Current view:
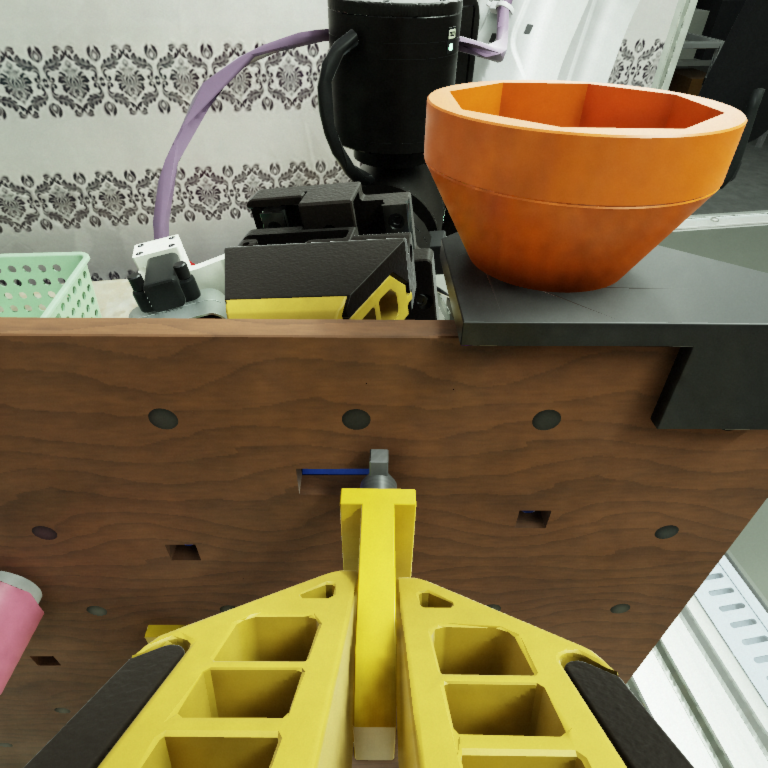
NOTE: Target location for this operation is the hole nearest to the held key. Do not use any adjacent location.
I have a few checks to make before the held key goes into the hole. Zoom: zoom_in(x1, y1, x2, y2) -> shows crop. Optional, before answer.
zoom_in(140, 380, 520, 760)
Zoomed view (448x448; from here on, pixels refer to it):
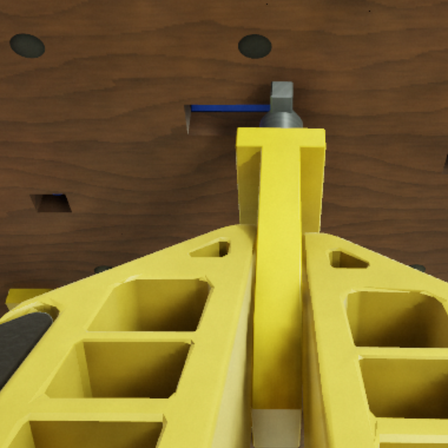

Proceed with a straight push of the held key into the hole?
No. Swing the held key's tail end 2.9 degrees away from the camera, pivoting on its leading end. Shift the held key 9.6 mm left and 5.4 mm away from the camera. Then slide it straight in.
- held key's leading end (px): (281, 111)
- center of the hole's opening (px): (231, 119)
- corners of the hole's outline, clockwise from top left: (184, 104), (276, 105), (276, 134), (188, 134)
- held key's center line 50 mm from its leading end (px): (276, 404)
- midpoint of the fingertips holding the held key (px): (279, 264)
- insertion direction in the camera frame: [-0.01, -0.64, 0.77]
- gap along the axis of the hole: 2.1 mm
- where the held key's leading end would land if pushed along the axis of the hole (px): (281, 102)
